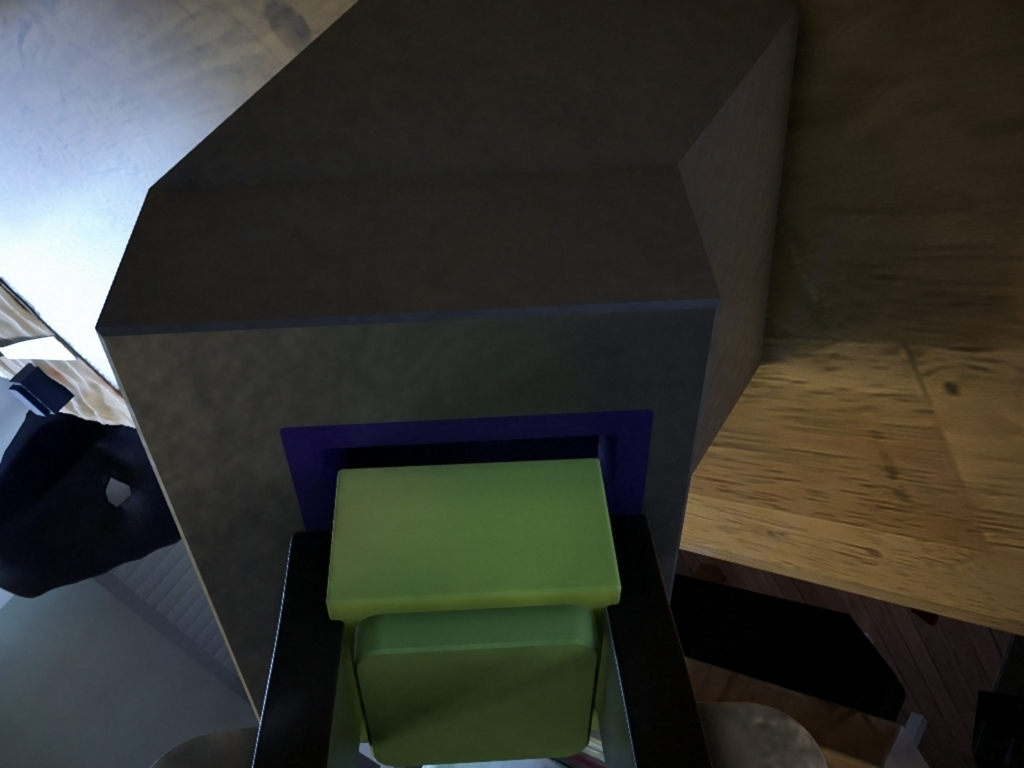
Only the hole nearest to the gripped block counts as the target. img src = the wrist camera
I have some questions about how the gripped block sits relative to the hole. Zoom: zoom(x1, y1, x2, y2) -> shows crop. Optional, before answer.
zoom(90, 178, 680, 768)
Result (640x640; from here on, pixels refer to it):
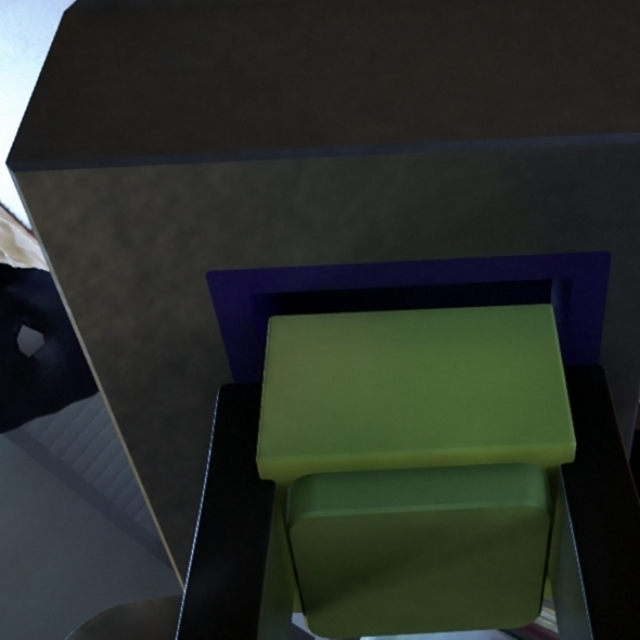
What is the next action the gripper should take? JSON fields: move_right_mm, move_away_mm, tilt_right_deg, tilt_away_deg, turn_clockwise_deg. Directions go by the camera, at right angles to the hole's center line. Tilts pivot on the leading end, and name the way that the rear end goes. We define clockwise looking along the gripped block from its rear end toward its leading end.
{"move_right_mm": 0.4, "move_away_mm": 0.1, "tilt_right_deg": -1, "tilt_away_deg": 1, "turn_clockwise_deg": -1}
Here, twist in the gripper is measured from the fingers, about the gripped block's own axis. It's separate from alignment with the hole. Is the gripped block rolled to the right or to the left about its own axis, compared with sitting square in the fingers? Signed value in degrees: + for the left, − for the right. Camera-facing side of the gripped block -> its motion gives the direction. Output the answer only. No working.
0
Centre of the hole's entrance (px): [418, 385]
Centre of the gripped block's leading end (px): [414, 396]
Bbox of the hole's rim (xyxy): [247, 277, 573, 475]
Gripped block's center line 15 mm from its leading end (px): [419, 504]
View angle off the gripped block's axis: 53°
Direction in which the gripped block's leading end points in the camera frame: [-0.06, -0.68, 0.73]
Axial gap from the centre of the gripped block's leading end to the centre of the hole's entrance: 1.6 mm
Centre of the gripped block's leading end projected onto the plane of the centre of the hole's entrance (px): [414, 385]
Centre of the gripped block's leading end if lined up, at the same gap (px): [418, 396]
